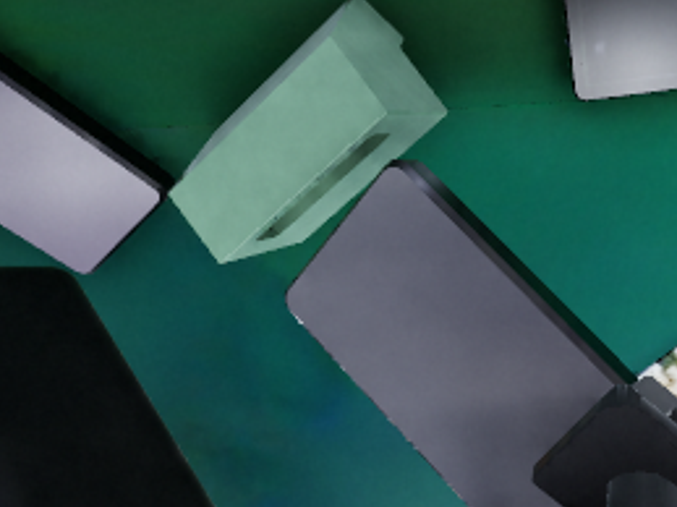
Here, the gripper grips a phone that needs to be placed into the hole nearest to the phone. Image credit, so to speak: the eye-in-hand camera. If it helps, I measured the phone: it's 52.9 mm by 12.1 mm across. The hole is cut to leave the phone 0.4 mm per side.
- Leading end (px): [344, 226]
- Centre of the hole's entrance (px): [322, 188]
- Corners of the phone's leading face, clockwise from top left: [389, 155], [411, 156], [303, 290], [276, 296]
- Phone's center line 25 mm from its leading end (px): [407, 292]
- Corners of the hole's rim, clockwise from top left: [252, 242], [371, 134], [392, 133], [278, 236]
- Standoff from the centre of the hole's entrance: 0.0208 m
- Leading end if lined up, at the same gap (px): [362, 242]
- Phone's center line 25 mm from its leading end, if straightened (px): [400, 301]
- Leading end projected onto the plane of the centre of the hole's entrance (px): [297, 164]

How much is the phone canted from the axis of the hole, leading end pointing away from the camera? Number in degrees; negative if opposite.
9

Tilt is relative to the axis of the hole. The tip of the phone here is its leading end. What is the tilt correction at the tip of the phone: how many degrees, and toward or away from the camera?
9° toward the camera

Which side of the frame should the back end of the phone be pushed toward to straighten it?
Left

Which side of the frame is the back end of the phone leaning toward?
Right

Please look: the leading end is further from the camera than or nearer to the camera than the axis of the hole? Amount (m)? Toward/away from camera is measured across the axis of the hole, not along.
Can't tell exactly from this view: probably between 0.0420 m nearer and 0.0290 m nearer. I'd look again from closer, or from another side.
